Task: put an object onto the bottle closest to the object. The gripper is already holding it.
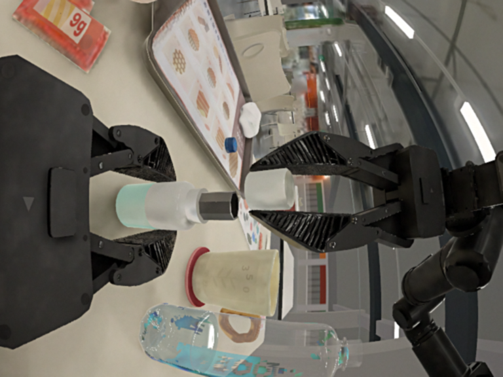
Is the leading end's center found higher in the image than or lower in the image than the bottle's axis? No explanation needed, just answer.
higher
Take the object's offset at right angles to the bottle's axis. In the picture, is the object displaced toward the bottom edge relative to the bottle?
No
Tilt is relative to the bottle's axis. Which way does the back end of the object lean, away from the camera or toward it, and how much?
Toward the camera, 11 degrees.
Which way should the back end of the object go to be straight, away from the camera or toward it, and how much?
Away from the camera, 11 degrees.
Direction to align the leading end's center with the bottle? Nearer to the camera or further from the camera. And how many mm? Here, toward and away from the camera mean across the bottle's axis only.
Can't tell exactly from this view: somewhere between 4.0 mm nearer and 6.0 mm further. I'd look again from closer, or from another side.
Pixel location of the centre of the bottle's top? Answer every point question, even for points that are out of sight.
(234, 205)
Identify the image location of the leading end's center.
(253, 191)
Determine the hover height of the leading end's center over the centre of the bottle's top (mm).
14.8 mm
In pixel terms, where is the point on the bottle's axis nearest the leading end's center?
(254, 205)
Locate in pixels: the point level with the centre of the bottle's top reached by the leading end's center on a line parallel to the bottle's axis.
(233, 192)
